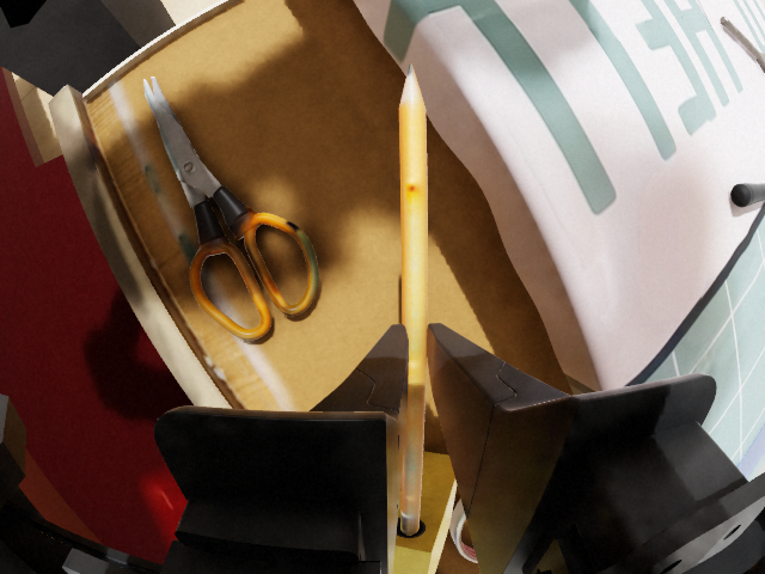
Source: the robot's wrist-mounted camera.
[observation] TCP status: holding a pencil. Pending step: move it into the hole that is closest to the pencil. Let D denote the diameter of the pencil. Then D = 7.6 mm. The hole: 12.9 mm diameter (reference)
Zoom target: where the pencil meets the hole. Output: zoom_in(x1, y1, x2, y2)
zoom_in(340, 454, 460, 574)
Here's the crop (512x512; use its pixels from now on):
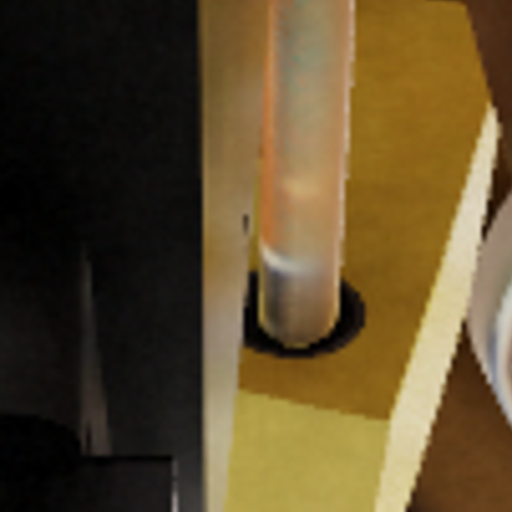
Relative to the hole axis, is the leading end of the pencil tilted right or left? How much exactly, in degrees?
right, 3°
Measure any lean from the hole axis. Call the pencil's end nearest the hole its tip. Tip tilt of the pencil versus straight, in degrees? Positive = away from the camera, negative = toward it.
+9°
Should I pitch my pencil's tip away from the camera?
No.
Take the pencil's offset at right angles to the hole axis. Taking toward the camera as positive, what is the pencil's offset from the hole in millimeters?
3.4 mm
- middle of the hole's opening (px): x=291, y=310
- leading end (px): x=297, y=325
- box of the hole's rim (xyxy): [227, 271, 355, 352]
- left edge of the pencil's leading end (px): x=259, y=323
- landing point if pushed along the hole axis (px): x=296, y=332
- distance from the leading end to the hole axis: 3.5 mm
